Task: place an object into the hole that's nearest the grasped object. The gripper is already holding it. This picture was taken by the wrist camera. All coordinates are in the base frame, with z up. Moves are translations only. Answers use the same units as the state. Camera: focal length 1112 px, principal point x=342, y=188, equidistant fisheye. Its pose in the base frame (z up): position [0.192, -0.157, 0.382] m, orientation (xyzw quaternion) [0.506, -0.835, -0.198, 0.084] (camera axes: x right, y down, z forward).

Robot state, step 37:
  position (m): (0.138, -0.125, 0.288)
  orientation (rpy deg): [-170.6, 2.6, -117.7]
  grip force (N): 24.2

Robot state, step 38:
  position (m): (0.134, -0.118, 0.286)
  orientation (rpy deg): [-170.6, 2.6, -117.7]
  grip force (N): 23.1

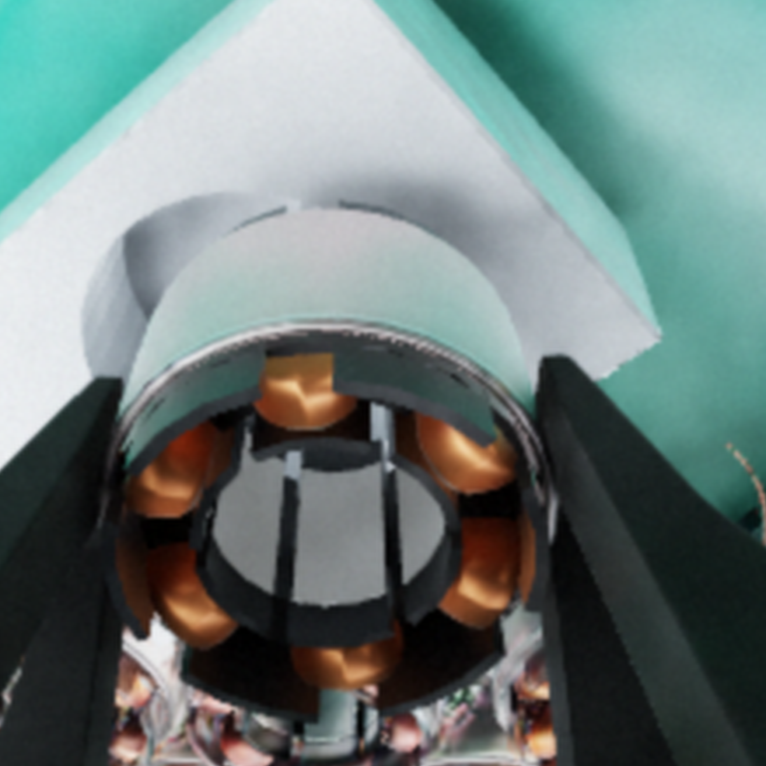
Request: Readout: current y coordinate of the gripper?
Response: -0.118
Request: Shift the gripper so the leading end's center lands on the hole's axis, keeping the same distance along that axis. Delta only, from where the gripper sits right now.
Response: (0.000, 0.013, 0.000)
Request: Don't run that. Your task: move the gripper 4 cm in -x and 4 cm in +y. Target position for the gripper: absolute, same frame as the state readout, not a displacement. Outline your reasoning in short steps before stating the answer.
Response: Now at (0.134, -0.118, 0.286)
Move by (-0.040, 0.040, 0.000)
x: 0.134 - 0.040 = 0.094
y: -0.118 + 0.040 = -0.078
z: 0.286 + 0.000 = 0.286
Answer: (0.094, -0.078, 0.286)
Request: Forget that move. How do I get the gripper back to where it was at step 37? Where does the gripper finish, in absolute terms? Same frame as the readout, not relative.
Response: (0.138, -0.125, 0.288)
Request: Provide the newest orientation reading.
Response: [-170.6, 2.6, -117.7]
